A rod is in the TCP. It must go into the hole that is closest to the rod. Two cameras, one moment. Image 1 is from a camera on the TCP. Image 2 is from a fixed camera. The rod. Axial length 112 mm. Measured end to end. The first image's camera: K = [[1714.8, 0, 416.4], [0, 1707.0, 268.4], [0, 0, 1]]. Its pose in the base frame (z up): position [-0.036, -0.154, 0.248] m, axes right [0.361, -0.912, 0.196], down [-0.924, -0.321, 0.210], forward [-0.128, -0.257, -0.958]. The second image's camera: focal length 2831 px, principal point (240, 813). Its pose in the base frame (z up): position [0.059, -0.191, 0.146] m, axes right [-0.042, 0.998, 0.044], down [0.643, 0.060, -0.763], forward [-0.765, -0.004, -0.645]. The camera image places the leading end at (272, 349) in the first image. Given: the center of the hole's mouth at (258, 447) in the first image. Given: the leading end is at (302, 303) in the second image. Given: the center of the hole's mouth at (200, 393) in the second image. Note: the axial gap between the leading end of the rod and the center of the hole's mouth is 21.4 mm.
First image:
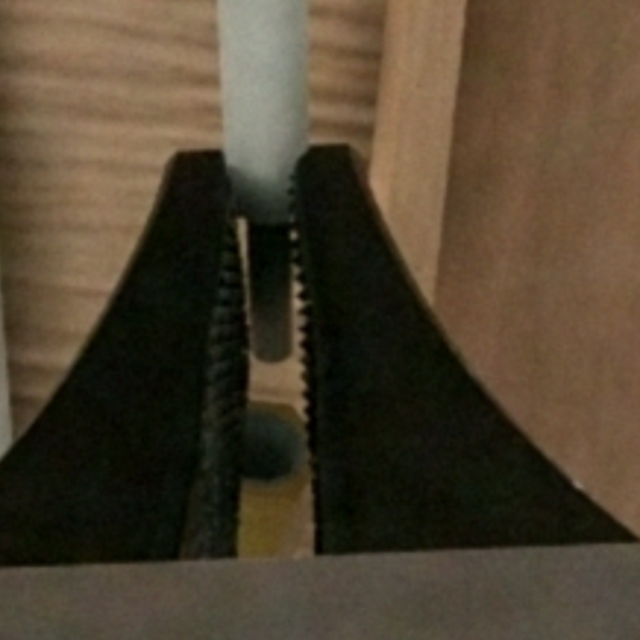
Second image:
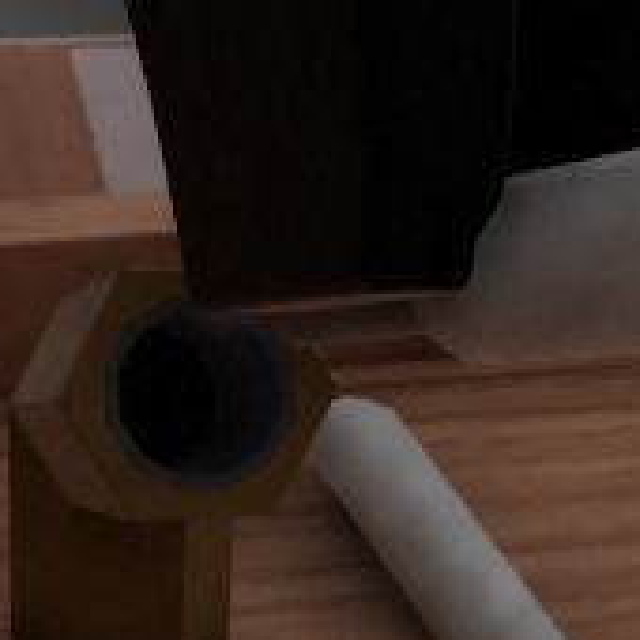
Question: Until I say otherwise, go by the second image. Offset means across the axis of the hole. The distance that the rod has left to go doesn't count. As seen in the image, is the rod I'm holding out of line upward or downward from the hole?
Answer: upward

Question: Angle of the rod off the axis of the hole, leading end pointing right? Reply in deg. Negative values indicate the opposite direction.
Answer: -12

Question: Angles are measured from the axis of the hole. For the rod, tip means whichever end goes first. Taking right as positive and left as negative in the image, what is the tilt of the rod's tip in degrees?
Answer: -12°

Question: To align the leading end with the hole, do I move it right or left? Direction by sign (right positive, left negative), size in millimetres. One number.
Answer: -2.5

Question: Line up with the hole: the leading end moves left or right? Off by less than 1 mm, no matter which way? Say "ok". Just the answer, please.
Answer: Left
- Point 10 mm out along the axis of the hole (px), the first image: (275, 391)
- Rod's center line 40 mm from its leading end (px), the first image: (264, 53)
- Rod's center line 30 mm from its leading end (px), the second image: (566, 263)
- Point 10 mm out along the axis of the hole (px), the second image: (224, 391)
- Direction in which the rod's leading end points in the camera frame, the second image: [-0.36, -0.11, 0.93]
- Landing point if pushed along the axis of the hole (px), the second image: (241, 318)
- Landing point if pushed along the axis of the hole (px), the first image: (235, 473)

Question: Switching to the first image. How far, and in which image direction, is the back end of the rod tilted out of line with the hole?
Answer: 12° to the left

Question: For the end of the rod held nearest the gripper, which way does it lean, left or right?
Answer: left

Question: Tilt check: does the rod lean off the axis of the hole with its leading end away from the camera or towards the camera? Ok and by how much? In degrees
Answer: Away, 3 degrees
